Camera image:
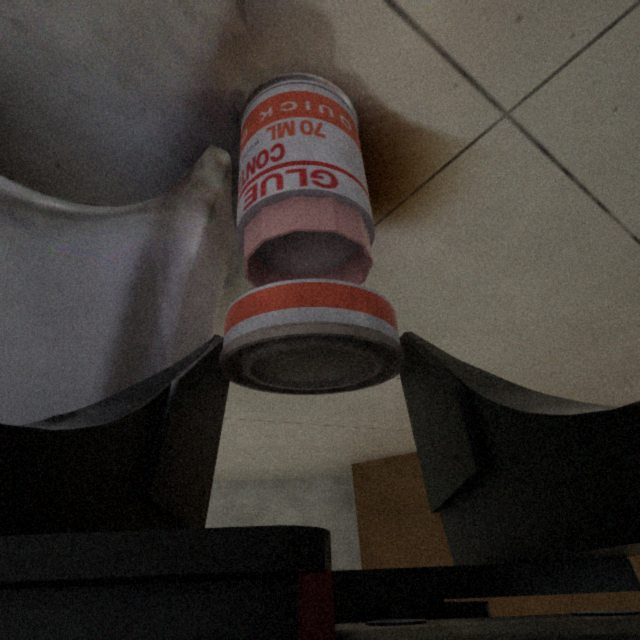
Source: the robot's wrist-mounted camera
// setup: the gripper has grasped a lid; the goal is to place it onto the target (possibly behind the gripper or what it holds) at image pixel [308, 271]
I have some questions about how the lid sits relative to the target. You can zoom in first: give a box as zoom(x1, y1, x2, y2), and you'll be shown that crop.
zoom(140, 130, 470, 460)
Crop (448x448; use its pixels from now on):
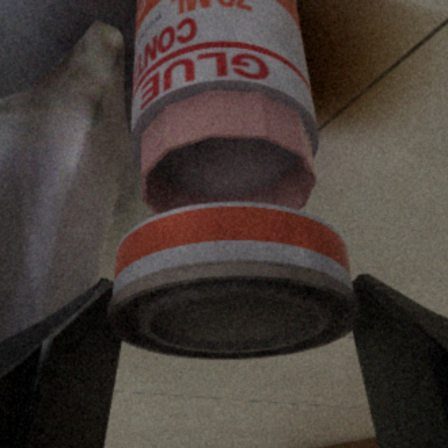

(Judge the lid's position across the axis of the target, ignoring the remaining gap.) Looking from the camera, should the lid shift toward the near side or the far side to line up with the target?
Far side

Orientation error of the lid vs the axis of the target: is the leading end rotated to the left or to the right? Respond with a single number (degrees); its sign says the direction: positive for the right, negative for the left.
+2

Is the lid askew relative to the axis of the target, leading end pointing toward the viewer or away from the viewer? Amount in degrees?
0°
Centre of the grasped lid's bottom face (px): (233, 263)
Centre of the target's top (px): (228, 191)
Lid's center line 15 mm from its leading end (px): (234, 310)
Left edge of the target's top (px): (140, 197)
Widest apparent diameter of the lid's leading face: 231 px
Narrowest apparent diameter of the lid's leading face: 102 px
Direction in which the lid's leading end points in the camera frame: [-0.04, -0.90, 0.44]
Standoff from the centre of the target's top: 34 mm
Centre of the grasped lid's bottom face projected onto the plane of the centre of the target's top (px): (227, 172)
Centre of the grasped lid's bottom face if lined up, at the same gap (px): (234, 278)
